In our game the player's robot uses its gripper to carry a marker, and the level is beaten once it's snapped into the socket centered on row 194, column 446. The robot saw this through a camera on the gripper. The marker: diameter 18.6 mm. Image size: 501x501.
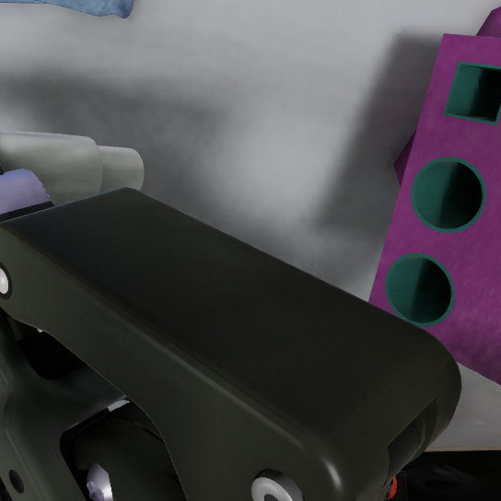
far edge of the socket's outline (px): (414, 193)
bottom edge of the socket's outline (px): (445, 229)
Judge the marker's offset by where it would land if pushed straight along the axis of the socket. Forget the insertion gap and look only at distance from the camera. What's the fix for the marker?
Move it toward the camera.
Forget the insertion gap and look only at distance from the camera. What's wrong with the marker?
Too far from the camera.
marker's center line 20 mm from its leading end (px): (63, 171)
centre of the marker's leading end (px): (131, 173)
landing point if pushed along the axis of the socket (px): (408, 182)
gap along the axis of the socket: 117 mm
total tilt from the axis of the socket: 0.7°
